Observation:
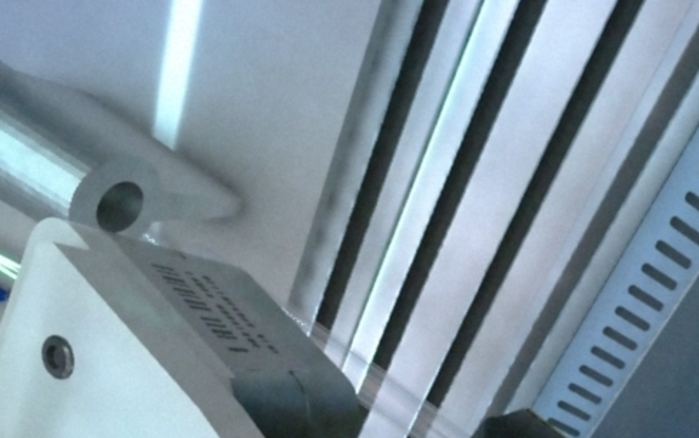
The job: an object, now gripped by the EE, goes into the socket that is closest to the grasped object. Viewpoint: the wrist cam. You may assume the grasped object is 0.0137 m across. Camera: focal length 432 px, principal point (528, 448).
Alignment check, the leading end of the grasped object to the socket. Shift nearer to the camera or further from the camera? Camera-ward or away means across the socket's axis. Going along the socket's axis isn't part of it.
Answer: Further
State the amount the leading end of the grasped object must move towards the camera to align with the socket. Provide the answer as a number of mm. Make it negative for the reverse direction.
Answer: -2.2
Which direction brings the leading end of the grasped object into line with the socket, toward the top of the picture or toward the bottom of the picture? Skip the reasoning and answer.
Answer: Up
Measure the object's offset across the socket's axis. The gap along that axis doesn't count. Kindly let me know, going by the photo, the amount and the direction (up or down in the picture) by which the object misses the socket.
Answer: Down, 2.1 mm
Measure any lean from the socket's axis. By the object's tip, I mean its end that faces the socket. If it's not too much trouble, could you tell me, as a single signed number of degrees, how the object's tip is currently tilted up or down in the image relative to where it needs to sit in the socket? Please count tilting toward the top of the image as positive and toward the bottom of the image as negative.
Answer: +3°
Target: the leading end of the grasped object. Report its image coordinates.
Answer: (189, 259)
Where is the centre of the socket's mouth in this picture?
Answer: (121, 207)
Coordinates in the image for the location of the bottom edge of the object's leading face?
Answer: (174, 278)
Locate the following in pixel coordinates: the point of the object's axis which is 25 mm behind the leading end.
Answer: (271, 316)
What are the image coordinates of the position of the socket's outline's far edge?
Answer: (137, 218)
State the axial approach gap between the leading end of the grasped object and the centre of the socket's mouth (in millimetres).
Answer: 20.4
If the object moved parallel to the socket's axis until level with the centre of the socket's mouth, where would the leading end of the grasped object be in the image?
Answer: (111, 211)
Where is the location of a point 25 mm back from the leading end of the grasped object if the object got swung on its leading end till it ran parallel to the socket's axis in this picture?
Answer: (273, 312)
